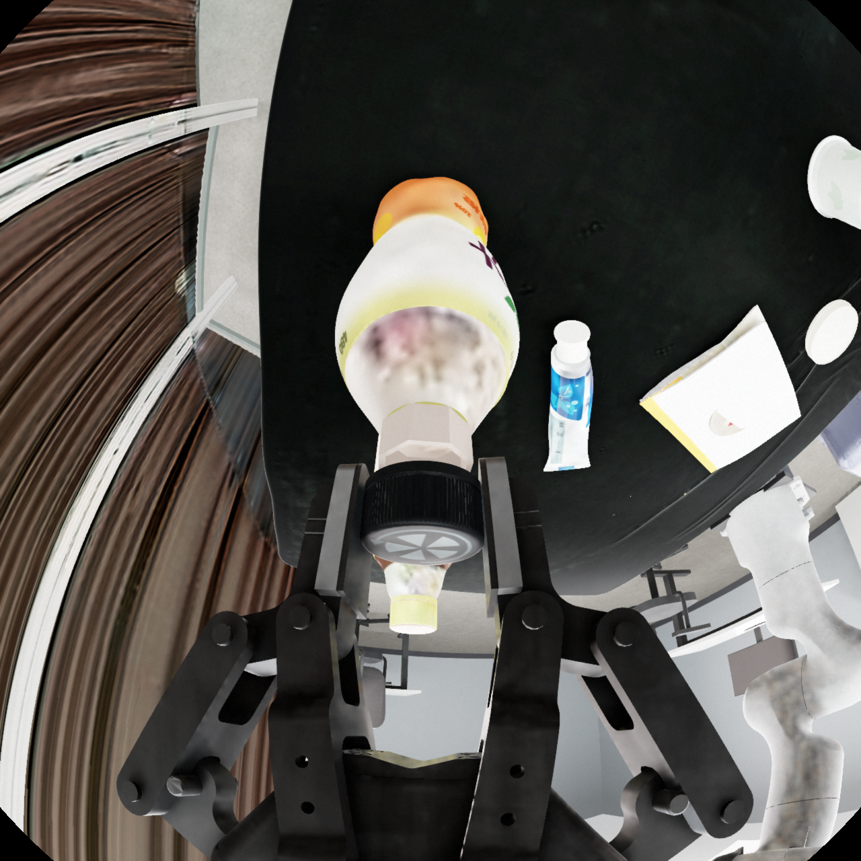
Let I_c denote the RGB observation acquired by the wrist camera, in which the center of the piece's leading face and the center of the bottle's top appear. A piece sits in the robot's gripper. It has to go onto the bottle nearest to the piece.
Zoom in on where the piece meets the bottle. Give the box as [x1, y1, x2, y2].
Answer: [370, 390, 560, 580]
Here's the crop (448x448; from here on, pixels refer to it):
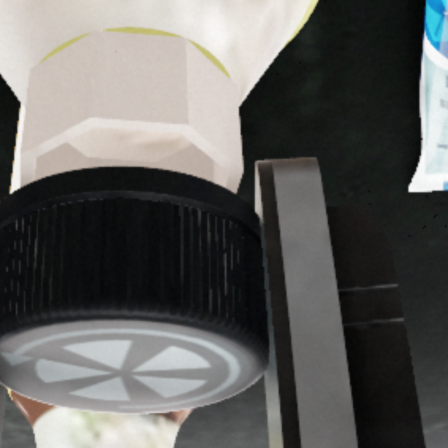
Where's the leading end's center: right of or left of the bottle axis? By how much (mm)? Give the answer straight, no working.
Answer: left, 0.2 mm
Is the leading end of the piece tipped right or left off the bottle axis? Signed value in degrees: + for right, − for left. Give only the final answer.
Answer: 0
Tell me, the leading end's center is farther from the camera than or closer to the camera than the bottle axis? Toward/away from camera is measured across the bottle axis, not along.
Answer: farther
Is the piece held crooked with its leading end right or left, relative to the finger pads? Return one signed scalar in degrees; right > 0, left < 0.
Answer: 0
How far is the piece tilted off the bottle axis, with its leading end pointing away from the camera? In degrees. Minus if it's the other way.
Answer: -4
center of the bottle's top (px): [128, 191]
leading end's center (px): [125, 240]
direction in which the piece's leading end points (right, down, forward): [0.01, -0.80, 0.61]
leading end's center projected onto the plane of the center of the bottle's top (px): [126, 221]
